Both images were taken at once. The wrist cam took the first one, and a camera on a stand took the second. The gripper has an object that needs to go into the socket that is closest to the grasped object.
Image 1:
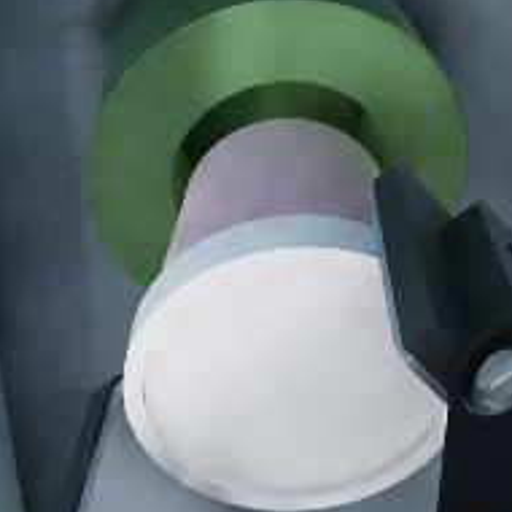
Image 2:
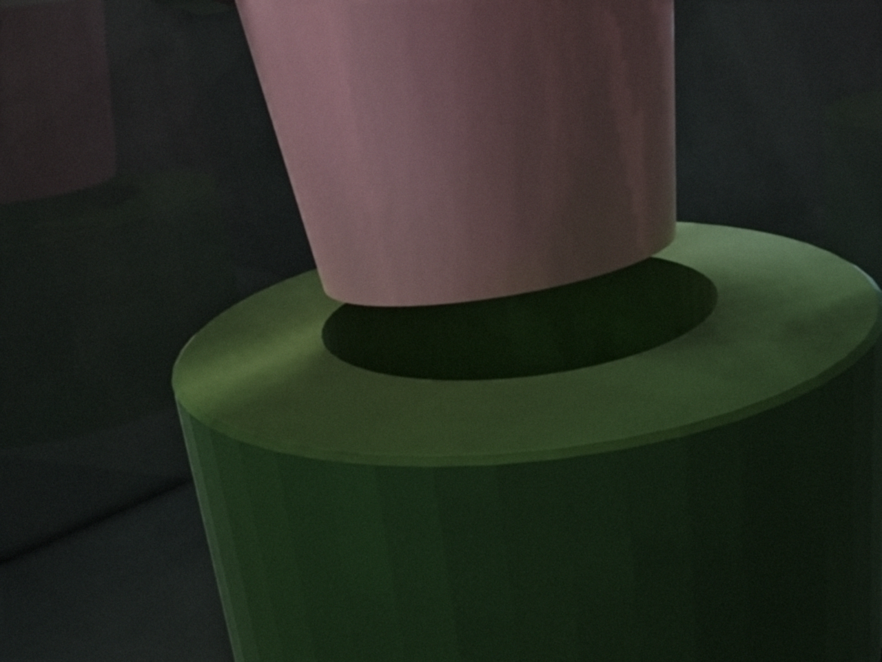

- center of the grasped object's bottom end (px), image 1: [286, 206]
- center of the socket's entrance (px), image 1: [283, 179]
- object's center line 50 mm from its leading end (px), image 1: [299, 390]
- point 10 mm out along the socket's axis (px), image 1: [288, 206]
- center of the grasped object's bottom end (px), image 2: [497, 256]
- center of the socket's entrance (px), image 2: [515, 304]
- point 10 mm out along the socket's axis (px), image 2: [507, 229]
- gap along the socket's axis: 7.1 mm
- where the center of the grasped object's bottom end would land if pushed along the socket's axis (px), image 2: [503, 309]
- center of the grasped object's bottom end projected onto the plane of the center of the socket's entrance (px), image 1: [282, 187]
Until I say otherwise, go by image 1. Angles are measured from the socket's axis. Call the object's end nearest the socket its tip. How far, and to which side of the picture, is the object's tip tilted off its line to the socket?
4° to the right
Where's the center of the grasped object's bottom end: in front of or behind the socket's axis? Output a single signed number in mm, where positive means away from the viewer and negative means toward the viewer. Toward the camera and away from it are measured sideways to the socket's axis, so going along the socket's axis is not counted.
2.1
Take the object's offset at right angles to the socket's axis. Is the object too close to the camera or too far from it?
Too far
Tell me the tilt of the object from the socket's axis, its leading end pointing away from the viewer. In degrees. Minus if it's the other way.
1
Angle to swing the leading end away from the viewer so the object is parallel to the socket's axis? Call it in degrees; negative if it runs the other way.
-1
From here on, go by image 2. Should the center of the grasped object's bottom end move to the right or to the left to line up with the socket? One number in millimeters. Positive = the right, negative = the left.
1.6
